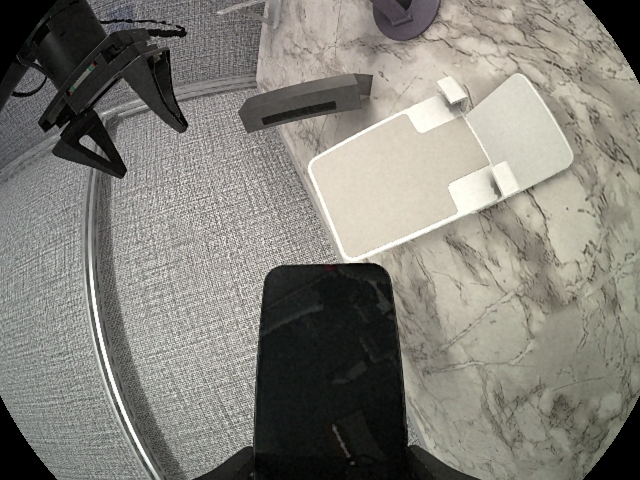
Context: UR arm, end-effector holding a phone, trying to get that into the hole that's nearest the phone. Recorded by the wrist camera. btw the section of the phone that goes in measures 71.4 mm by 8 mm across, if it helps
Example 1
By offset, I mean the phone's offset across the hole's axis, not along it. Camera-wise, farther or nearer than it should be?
Farther
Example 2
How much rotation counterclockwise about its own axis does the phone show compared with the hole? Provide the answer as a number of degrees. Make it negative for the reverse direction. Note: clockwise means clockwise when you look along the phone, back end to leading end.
-11
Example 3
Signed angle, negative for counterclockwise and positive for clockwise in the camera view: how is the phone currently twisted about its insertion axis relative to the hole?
11°
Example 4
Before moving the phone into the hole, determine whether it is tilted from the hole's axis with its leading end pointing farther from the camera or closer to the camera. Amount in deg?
Closer, 1°
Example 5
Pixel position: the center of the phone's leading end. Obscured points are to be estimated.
(326, 266)
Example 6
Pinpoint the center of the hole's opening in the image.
(298, 112)
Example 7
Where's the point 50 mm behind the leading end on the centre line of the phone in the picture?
(329, 352)
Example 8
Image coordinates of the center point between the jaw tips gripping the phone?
(332, 459)
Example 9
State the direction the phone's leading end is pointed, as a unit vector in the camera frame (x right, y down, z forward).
[-0.01, -0.81, 0.58]
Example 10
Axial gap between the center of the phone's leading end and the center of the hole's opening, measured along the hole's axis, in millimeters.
145.5 mm
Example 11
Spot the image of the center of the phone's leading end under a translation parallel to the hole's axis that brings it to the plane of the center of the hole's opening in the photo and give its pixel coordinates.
(325, 137)
